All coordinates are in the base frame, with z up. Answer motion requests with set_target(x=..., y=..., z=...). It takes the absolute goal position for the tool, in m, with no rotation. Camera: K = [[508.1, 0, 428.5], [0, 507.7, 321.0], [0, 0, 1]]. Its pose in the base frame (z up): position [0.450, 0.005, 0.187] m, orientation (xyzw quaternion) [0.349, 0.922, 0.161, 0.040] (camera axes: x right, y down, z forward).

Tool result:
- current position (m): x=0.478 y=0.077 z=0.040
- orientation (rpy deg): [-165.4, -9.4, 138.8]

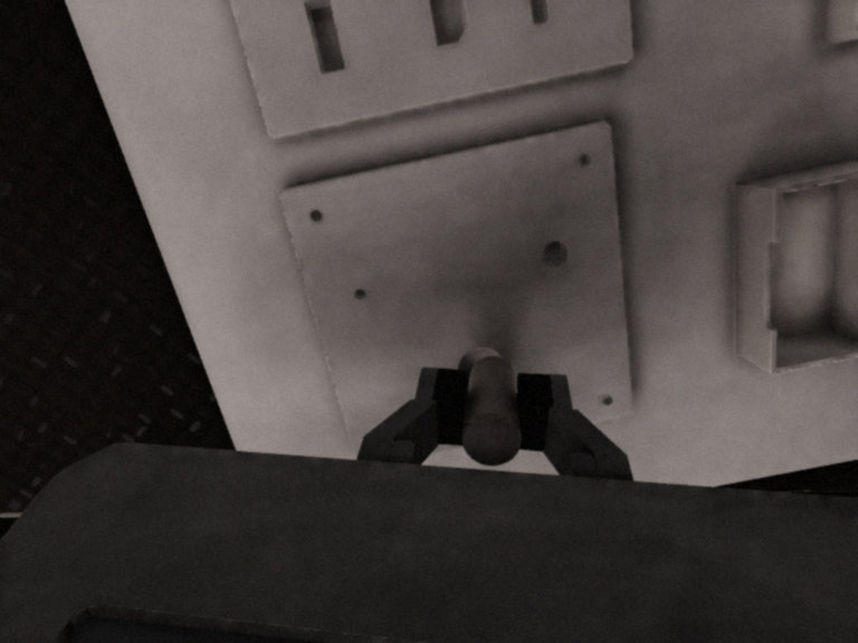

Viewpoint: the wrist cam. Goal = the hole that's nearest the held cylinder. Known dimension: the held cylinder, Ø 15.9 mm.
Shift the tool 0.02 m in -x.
set_target(x=0.458, y=0.077, z=0.040)
